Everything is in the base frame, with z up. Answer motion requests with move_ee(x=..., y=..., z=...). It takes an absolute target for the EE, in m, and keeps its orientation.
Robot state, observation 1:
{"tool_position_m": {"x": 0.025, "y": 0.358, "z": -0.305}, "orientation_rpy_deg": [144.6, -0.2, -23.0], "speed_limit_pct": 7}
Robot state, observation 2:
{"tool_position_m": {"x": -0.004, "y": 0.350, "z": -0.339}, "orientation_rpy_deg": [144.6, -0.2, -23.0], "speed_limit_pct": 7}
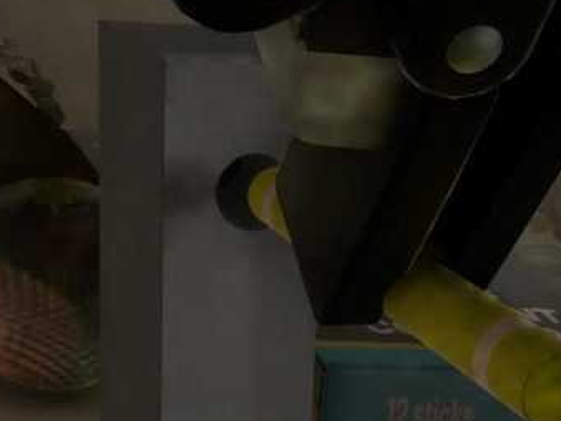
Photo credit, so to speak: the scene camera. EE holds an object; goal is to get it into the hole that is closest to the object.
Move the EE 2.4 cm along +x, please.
move_ee(x=0.020, y=0.350, z=-0.339)
